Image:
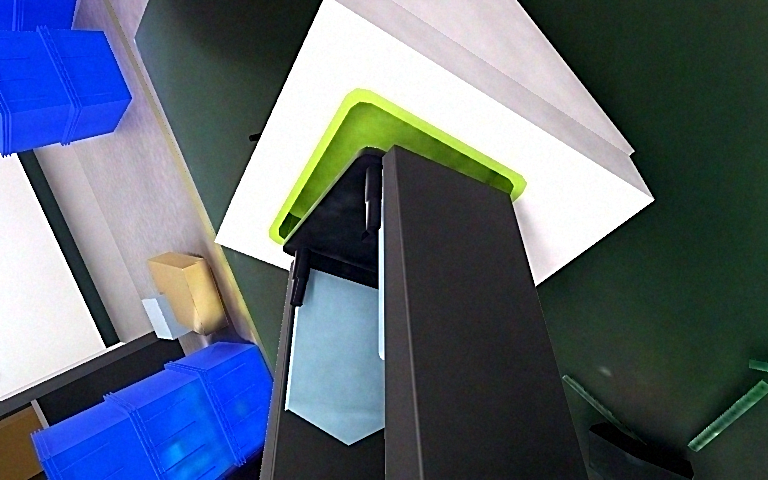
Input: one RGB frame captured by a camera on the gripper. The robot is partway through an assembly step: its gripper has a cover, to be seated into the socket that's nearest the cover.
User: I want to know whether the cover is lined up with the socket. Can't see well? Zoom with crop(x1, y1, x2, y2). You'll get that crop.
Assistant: crop(200, 70, 580, 450)
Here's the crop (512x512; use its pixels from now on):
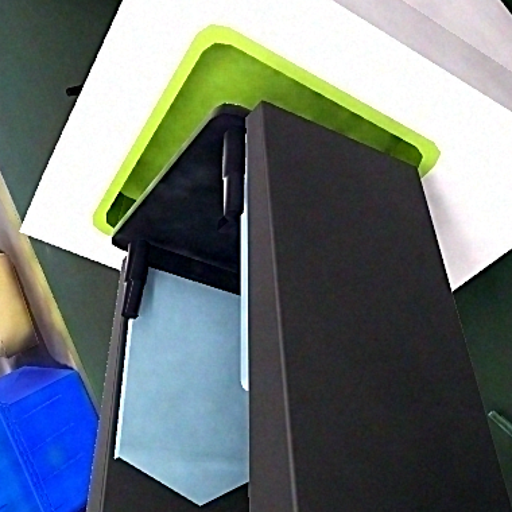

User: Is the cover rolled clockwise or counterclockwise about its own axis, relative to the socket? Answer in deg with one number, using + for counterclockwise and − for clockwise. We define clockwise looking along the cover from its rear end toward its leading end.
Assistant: -2

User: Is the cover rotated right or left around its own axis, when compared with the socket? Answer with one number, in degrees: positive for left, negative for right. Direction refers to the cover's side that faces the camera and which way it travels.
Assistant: -2

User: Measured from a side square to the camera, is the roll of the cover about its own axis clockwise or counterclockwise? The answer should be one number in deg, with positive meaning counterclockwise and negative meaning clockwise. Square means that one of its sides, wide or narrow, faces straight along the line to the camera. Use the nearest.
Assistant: -32

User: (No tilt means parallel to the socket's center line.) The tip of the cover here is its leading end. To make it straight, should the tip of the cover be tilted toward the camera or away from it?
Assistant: The tip should be tilted 10° away from the camera.

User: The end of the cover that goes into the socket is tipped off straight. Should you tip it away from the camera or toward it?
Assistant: away
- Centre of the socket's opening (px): [254, 192]
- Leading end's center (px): [254, 212]
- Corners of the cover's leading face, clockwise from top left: [222, 93], [419, 188], [274, 289], [108, 233]
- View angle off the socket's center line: 42°
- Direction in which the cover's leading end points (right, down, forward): [0.03, -0.83, 0.56]
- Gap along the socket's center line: 6 mm
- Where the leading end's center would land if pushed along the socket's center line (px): [255, 191]
